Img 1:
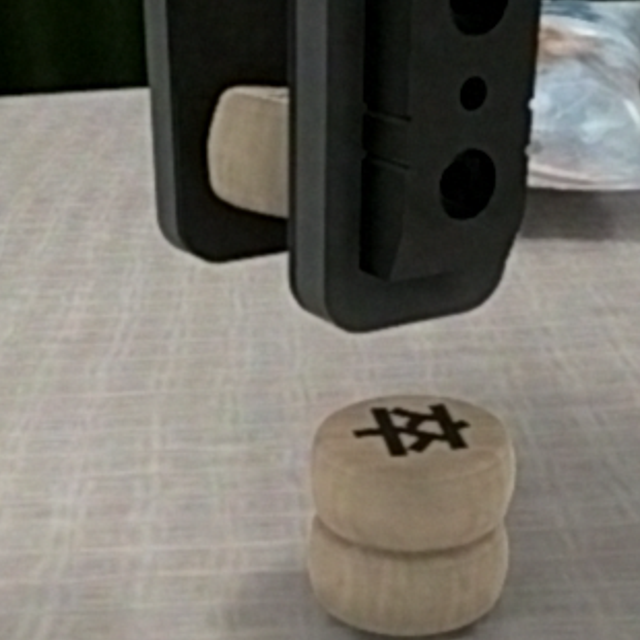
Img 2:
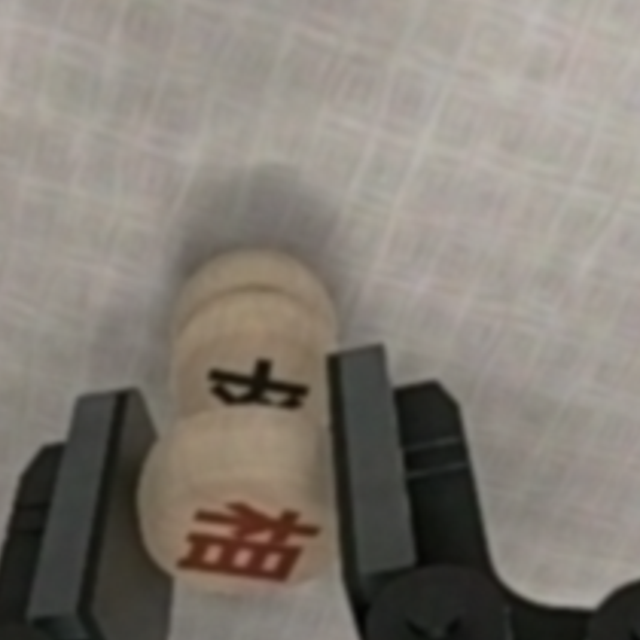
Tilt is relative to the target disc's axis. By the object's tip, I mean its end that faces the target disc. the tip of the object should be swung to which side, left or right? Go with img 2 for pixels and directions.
right
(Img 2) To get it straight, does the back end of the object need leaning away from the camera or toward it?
Toward the camera
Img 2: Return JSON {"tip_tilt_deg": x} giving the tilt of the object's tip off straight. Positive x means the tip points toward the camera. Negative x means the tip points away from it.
{"tip_tilt_deg": 11}
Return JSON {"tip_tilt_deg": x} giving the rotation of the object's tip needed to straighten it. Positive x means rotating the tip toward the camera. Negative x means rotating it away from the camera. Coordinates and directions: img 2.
{"tip_tilt_deg": -11}
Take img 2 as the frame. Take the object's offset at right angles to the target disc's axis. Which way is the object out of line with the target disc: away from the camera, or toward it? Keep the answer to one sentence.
It is out of line toward the camera.
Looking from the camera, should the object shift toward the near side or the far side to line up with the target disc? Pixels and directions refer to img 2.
Far side
